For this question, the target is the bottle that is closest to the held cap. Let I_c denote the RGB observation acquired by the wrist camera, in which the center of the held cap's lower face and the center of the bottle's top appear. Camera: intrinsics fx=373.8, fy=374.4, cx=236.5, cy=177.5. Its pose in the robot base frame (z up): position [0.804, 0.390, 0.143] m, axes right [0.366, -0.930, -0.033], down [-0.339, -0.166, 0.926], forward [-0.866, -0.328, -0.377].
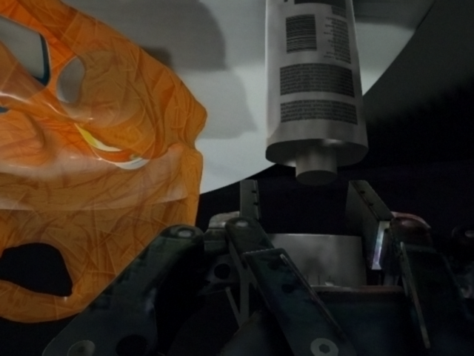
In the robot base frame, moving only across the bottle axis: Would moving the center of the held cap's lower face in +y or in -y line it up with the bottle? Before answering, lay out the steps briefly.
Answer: Move right ≈ 5.8 mm, along [0.54, -0.84, 0.00]
Move away from the camera ≈ 0.3 mm, along [-0.84, -0.54, 0.00]
y: 5.8 × -0.84 + 0.3 × -0.54 = -5.0 mm
Answer: -y
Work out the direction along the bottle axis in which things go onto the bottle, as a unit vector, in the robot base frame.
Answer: [0.00, 0.00, -1.00]
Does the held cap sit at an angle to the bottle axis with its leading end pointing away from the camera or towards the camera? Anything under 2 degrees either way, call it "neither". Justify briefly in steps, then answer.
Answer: If it were straight, the held cap would be seen about 77° from end-on
It's seen about 84° from end-on
Its tail end leans 84 - 77 = 7° away from the camera, so its leading end points towards the camera
Answer: towards
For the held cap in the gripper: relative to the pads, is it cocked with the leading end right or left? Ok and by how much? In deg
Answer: right, 1 degree
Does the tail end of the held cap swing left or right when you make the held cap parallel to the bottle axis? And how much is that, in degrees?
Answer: right, 1 degree
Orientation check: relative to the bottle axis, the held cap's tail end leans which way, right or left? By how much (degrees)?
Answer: left, 1 degree
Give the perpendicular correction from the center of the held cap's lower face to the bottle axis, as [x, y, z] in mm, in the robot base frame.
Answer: [2.9, -5.0, 0.0]
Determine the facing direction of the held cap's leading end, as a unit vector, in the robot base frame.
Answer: [0.11, 0.05, -0.99]
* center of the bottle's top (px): [316, 178]
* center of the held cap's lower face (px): [305, 237]
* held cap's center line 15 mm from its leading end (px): [306, 274]
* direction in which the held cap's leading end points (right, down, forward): [0.02, -0.96, 0.26]
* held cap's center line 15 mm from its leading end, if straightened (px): [306, 274]
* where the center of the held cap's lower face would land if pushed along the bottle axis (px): [303, 178]
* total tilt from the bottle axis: 7 degrees
